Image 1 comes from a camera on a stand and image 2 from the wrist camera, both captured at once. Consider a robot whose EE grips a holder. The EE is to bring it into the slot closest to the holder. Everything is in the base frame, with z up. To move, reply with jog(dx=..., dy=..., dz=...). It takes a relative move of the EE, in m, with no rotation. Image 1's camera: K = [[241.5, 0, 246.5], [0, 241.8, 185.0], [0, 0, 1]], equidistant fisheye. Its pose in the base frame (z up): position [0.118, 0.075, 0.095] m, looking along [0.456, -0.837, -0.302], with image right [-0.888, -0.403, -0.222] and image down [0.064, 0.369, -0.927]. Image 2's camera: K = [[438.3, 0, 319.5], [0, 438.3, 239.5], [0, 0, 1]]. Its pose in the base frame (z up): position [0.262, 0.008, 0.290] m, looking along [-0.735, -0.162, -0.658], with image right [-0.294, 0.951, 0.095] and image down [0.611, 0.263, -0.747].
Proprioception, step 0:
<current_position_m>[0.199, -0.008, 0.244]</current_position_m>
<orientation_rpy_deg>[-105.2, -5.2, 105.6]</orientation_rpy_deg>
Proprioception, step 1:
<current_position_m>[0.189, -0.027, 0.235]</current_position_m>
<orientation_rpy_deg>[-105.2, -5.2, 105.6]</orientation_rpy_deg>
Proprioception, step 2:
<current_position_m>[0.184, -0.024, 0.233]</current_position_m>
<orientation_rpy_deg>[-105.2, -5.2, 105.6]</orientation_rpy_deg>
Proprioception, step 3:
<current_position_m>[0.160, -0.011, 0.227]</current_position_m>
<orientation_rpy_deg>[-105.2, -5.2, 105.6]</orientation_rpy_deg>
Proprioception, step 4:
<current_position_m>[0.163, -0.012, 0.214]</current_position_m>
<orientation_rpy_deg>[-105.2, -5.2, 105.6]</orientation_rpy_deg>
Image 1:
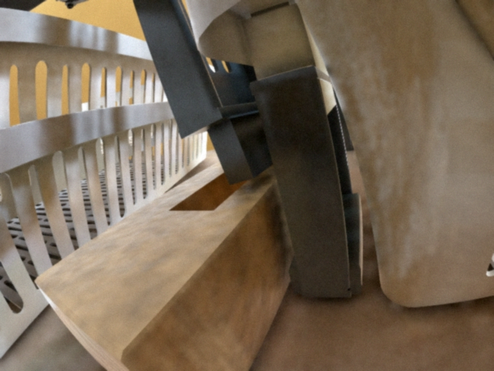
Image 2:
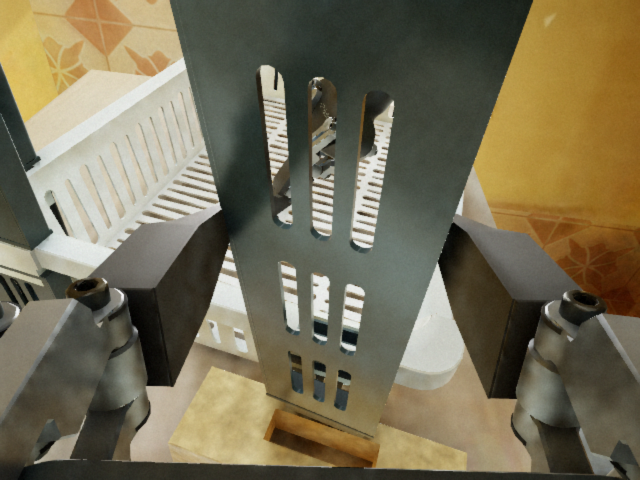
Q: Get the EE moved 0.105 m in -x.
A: jog(dx=-0.105, dy=0.000, dz=0.000)

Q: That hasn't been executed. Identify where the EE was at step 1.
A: [0.189, -0.027, 0.235]

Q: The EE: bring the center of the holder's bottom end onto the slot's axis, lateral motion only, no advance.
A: jog(dx=0.013, dy=0.003, dz=0.000)
